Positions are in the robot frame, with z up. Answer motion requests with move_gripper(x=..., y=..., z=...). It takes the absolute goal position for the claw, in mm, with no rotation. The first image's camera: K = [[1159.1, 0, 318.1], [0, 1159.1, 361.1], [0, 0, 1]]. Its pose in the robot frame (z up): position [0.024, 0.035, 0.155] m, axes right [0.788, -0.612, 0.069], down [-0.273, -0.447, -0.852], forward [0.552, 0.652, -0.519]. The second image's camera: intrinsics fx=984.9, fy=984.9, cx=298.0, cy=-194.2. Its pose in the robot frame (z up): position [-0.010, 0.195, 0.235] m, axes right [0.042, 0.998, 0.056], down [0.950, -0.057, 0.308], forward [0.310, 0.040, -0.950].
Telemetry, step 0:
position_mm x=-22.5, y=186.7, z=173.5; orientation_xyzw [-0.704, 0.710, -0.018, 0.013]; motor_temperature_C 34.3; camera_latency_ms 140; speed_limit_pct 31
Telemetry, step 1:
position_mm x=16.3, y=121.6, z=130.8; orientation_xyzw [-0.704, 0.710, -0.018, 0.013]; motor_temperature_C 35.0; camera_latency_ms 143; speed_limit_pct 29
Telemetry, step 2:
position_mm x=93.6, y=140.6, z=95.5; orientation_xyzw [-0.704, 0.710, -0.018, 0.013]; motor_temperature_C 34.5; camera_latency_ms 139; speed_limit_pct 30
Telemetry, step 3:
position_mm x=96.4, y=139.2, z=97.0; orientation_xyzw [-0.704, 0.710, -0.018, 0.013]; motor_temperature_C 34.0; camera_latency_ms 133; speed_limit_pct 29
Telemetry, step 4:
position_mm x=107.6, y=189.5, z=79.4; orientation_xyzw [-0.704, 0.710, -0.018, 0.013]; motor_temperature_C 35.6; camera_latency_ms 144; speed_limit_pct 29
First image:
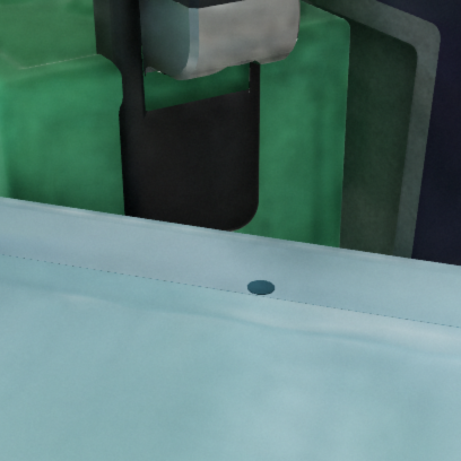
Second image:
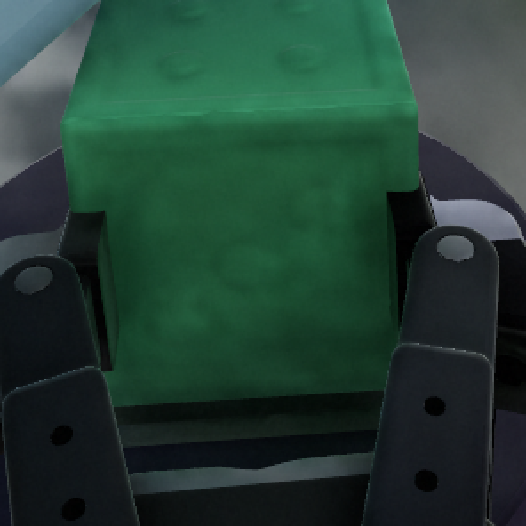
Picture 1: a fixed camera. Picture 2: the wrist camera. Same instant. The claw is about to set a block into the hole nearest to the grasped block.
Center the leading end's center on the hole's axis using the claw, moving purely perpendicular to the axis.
move_gripper(x=107.6, y=183.9, z=75.5)
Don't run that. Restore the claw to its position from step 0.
move_gripper(x=-22.5, y=186.7, z=173.5)
